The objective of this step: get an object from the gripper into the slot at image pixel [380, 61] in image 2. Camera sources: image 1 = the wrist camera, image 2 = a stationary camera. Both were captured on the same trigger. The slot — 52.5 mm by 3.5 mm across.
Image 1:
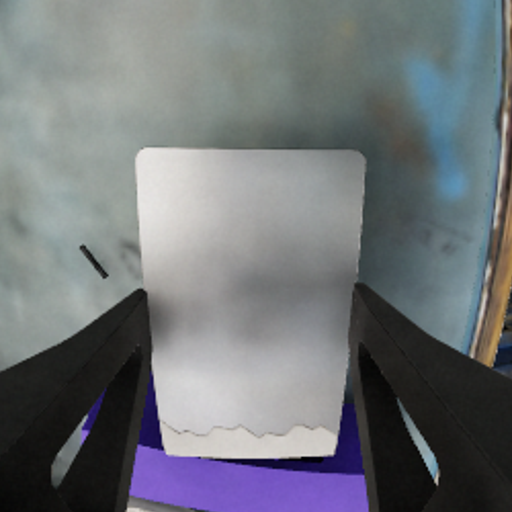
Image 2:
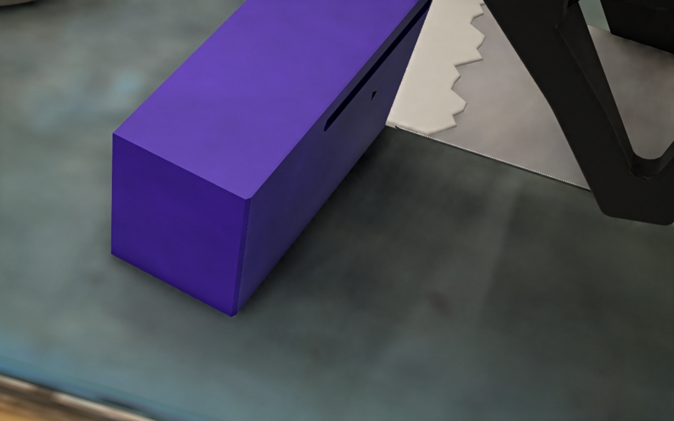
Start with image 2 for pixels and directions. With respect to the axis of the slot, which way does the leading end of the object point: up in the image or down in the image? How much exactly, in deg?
down, 7 degrees

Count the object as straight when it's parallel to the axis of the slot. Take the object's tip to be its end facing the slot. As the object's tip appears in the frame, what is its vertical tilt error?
Tip tilted down

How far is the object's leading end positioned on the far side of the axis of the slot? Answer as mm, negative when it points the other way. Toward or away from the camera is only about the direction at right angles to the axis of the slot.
-5.5

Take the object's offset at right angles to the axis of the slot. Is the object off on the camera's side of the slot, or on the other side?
the camera's side

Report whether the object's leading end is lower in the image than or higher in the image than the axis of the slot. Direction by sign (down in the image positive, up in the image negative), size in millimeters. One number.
-5.8

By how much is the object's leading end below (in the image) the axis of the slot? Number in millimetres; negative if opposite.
-5.8

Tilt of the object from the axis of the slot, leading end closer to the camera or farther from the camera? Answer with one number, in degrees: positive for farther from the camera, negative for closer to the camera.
-11

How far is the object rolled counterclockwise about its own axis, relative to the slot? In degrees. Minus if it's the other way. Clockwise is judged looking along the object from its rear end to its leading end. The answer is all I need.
0
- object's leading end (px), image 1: [249, 456]
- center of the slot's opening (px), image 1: [244, 451]
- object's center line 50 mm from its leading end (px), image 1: [249, 323]
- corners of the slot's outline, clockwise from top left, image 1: [163, 432], [322, 455], [324, 463], [161, 440]
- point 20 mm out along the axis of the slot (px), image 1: [258, 411]
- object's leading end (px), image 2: [414, 47]
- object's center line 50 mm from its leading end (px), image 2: [637, 118]
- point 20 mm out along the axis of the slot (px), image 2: [461, 98]
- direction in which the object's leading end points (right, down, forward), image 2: [-0.95, -0.31, 0.06]
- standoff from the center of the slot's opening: 7.1 mm
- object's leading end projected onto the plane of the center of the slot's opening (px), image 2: [385, 34]
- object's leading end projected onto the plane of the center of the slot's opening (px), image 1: [245, 469]
